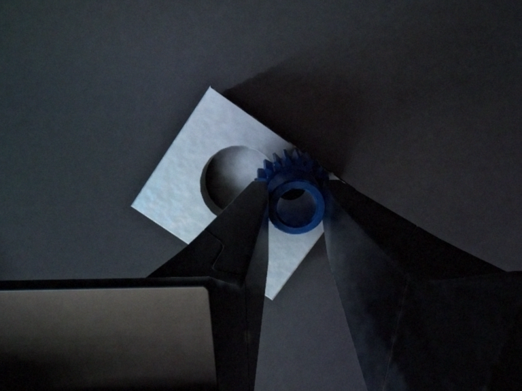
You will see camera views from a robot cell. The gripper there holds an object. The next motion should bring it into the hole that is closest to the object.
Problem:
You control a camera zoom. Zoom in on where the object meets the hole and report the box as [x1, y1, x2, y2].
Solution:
[180, 20, 490, 330]
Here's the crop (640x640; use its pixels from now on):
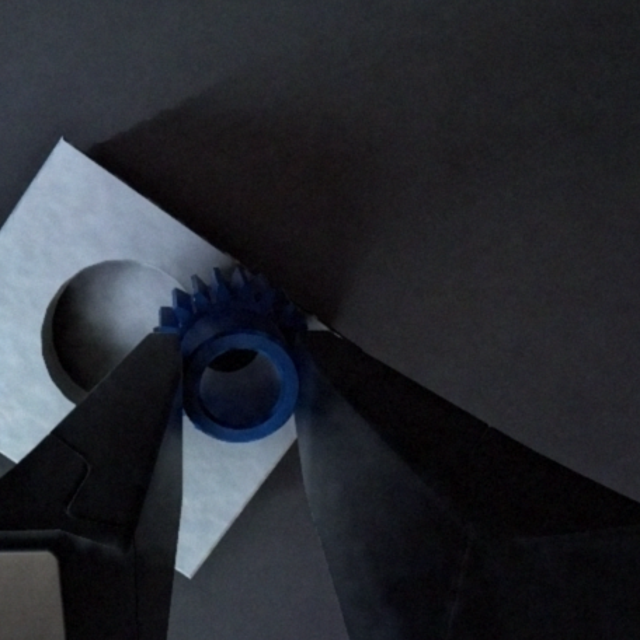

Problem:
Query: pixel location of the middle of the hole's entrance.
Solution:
[121, 341]

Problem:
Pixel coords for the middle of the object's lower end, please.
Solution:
[227, 339]

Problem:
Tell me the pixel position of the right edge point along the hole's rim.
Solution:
[203, 341]

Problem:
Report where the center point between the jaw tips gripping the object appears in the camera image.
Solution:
[226, 368]

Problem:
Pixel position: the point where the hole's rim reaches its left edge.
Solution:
[40, 340]

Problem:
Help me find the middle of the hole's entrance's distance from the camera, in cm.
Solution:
13.0 cm

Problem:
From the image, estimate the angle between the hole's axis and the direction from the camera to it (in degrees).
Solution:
9

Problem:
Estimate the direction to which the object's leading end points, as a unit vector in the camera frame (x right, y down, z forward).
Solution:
[-0.01, -0.33, 0.94]

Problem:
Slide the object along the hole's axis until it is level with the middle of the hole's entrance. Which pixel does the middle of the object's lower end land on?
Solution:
[225, 336]

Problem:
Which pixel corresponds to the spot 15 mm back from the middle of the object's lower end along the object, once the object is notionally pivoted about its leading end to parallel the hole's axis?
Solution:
[234, 355]

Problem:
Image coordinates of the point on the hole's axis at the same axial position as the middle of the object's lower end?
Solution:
[120, 344]

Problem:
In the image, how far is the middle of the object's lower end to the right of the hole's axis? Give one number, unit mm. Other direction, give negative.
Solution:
+15.9

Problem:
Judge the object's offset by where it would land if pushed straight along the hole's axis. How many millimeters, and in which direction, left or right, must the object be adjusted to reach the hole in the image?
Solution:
15.9 mm, left

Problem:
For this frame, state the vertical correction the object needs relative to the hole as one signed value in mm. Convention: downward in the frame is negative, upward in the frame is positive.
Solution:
-0.7 mm

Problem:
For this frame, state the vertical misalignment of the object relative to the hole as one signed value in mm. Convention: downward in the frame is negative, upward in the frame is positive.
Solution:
+0.7 mm

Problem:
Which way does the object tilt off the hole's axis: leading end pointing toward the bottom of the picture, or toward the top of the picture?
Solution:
up

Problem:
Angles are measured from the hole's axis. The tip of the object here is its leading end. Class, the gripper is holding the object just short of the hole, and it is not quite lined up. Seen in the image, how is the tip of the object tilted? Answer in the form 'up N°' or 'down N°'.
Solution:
up 10°
